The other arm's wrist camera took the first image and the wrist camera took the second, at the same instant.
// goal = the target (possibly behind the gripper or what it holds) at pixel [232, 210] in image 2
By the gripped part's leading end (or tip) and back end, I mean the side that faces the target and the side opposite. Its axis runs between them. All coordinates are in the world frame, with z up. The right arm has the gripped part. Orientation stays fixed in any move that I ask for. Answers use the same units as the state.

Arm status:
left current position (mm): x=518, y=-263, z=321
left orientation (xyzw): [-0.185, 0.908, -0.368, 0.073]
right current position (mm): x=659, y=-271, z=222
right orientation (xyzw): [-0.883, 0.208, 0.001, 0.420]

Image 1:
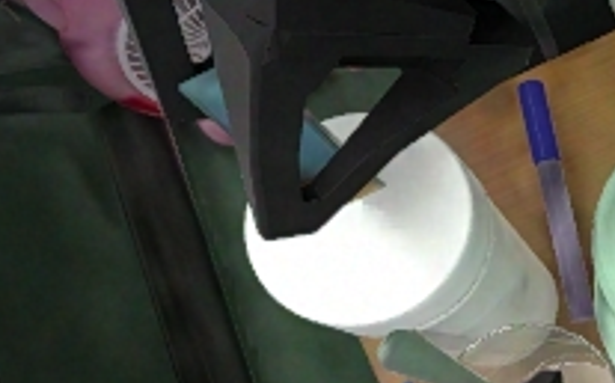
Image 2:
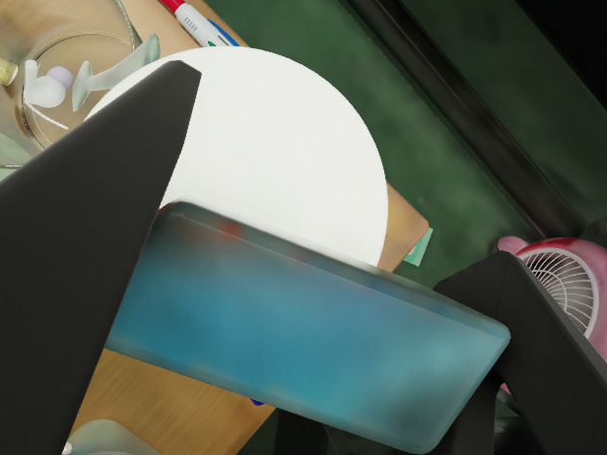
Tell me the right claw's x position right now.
659
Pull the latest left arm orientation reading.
[-0.185, 0.908, -0.368, 0.073]
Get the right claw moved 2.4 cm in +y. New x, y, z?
x=659, y=-247, z=222
